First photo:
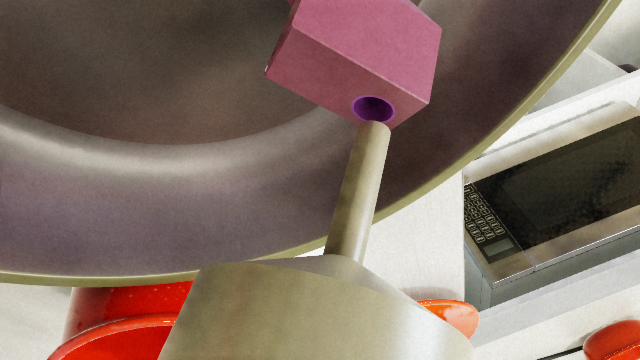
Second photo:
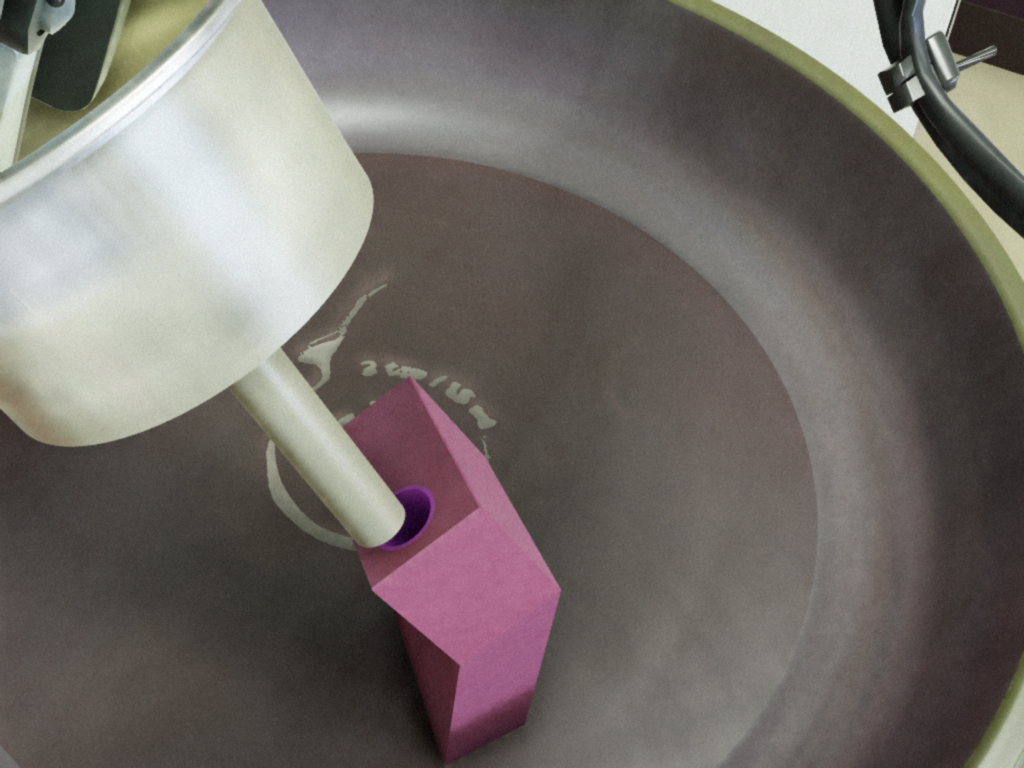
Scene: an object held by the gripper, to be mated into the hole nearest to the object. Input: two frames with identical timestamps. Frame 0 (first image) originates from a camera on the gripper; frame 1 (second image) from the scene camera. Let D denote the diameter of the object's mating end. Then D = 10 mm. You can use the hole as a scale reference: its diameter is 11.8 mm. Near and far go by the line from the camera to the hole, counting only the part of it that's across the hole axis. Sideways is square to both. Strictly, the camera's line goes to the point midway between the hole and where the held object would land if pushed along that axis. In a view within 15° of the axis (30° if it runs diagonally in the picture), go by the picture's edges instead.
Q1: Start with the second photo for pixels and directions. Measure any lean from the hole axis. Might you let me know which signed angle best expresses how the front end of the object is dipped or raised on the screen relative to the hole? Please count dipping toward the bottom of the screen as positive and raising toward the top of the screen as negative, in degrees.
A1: +7°

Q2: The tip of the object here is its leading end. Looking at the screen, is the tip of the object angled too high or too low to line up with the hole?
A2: Too low

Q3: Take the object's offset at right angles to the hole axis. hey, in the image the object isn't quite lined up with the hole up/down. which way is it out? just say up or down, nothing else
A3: down

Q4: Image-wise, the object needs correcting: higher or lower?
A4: Higher

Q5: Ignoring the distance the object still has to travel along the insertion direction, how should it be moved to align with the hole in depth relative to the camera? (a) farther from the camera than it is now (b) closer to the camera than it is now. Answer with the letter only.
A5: a

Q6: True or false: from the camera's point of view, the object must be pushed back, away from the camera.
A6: True
